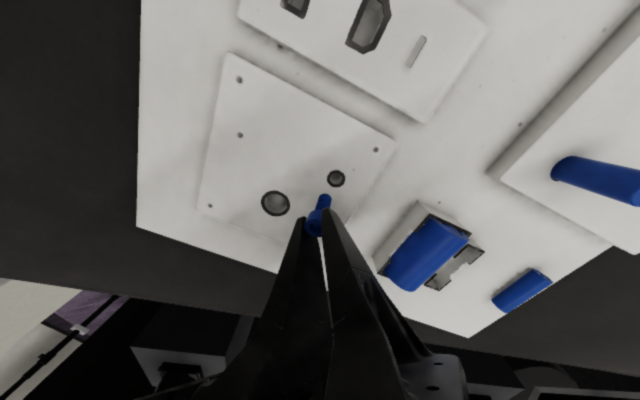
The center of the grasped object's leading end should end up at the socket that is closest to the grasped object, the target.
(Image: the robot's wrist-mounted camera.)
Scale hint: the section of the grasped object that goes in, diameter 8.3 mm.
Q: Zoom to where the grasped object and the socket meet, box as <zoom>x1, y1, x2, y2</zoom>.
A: <zoom>280, 160, 380, 260</zoom>
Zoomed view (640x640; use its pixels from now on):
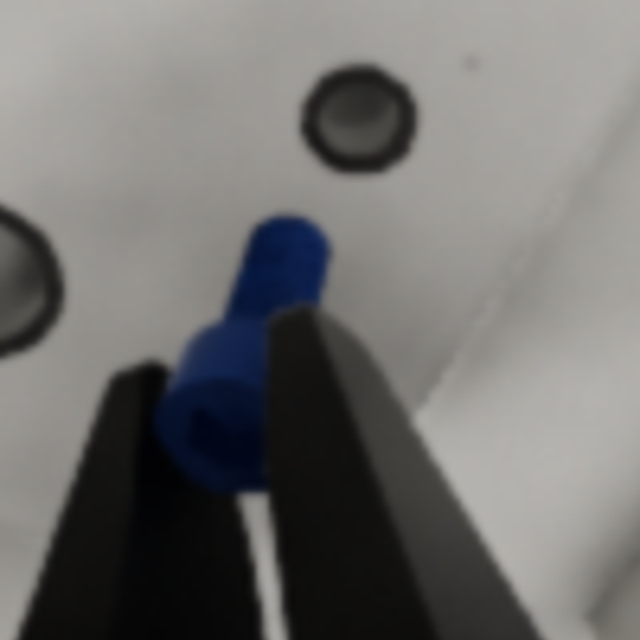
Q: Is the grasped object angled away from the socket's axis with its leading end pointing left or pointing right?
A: Right
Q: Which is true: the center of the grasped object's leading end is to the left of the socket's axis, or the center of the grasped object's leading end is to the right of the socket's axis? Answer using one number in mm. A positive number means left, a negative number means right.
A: +8.2
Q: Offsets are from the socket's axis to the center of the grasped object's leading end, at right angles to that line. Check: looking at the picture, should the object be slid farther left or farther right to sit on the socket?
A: Farther right
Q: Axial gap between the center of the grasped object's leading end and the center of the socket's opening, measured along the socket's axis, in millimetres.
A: 16.3 mm
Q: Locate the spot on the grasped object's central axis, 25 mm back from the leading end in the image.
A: (241, 408)
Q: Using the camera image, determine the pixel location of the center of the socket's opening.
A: (359, 121)
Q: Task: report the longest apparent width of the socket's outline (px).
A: 81 px
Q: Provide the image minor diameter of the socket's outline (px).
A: 75 px
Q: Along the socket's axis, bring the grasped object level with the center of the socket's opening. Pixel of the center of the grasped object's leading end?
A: (289, 180)
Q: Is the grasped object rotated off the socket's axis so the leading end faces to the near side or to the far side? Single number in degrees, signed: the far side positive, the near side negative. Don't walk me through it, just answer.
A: -6
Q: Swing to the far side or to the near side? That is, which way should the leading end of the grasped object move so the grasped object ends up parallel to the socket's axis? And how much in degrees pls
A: Far side, 6 deg
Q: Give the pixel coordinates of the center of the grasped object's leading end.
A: (290, 246)
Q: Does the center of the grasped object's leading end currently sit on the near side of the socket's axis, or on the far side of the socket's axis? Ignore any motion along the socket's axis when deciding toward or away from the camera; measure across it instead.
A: Far side
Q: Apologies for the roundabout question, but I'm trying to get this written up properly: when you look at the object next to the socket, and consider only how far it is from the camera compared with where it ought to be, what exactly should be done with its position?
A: Move it closer to the camera
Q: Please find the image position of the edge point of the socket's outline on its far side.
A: (361, 159)
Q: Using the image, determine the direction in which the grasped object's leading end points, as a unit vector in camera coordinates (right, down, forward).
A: [0.18, -0.55, 0.82]
